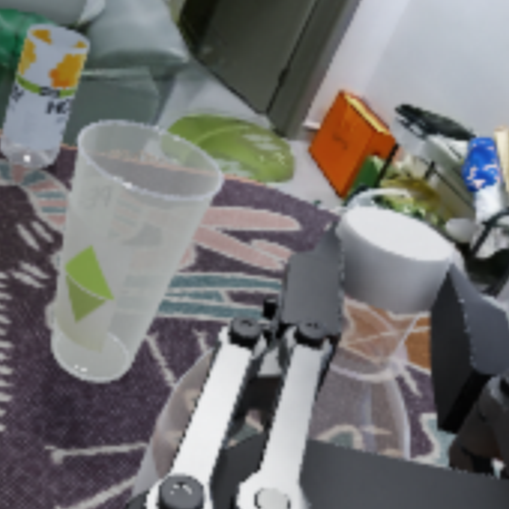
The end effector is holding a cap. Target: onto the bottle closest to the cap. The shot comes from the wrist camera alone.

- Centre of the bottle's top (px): (352, 330)
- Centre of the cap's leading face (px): (380, 281)
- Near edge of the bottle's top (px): (334, 362)
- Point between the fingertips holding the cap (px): (385, 243)
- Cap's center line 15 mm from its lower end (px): (398, 234)
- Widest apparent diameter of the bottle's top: 129 px
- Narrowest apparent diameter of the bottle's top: 66 px
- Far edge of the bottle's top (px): (367, 303)
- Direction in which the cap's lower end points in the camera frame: [-0.32, 0.86, 0.38]
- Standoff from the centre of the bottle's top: 16 mm
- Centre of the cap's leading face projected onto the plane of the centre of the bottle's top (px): (355, 325)
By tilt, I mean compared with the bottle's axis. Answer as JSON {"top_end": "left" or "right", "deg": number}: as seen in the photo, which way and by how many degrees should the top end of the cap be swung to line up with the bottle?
{"top_end": "right", "deg": 7.1}
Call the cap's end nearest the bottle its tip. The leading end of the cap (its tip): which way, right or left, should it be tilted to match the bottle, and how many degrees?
Left, 7.1°
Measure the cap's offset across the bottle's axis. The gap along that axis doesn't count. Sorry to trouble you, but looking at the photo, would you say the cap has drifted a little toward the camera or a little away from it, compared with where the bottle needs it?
away
